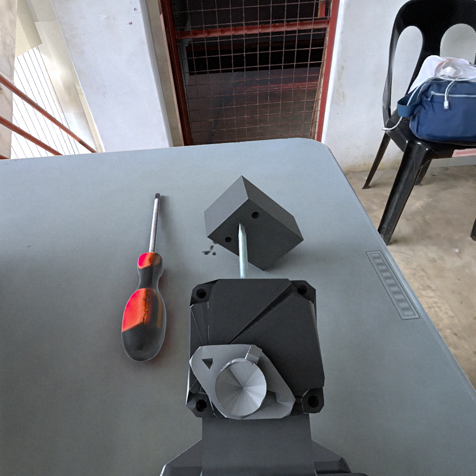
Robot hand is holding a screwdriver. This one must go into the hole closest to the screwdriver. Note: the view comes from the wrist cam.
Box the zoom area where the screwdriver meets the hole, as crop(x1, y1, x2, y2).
crop(190, 170, 290, 270)
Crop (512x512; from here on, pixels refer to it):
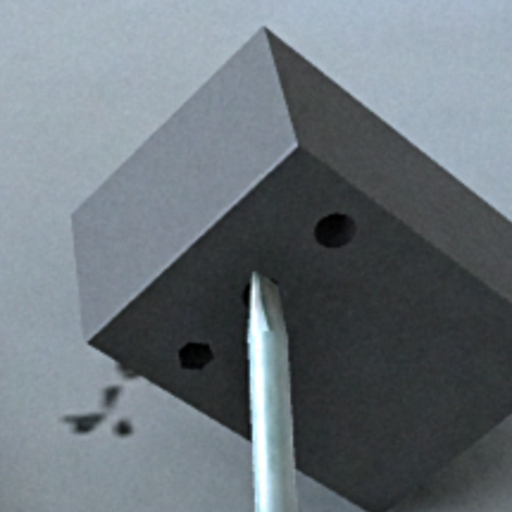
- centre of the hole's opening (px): [263, 295]
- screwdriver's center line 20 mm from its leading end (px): [269, 382]
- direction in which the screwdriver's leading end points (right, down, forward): [-0.03, -0.78, 0.62]
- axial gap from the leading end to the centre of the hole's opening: 2.2 mm
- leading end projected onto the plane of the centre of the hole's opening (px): [263, 271]
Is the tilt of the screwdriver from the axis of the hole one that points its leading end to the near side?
yes
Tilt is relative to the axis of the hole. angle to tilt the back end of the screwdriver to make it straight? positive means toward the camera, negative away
+9.2°
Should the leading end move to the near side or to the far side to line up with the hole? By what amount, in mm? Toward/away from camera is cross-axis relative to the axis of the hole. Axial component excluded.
4.8 mm to the far side
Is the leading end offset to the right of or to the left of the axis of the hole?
right
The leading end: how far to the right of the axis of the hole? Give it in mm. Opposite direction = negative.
0.9
